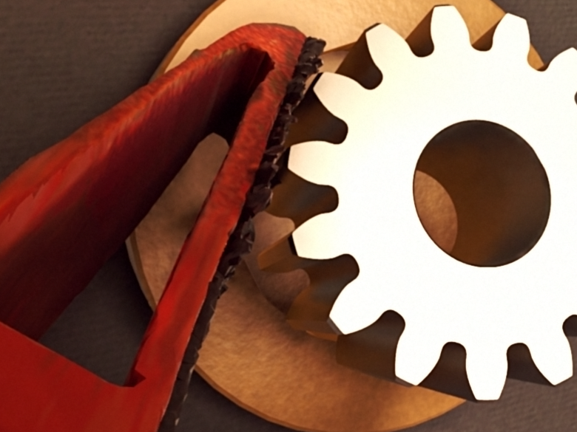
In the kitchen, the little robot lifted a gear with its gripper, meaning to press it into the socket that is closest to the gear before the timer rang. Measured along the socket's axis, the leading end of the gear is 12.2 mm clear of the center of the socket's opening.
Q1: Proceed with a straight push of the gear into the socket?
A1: Not yet. Tilt the gear's rear end 11 degrees down in the image and 8 degrees away from the camera, pivoting on its leading end. Move the gear 3.7 mm up in the image. Then push it straight in.
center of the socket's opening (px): [381, 194]
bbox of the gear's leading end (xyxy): [254, 79, 541, 380]
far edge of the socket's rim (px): [510, 211]
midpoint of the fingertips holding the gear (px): [447, 178]
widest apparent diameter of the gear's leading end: 304 px
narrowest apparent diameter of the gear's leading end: 284 px
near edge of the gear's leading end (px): [252, 207]
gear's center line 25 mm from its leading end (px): [482, 192]
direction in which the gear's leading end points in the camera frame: [-0.25, 0.19, 0.95]
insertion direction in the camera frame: [-0.37, -0.01, 0.93]
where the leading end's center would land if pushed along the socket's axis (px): [370, 216]
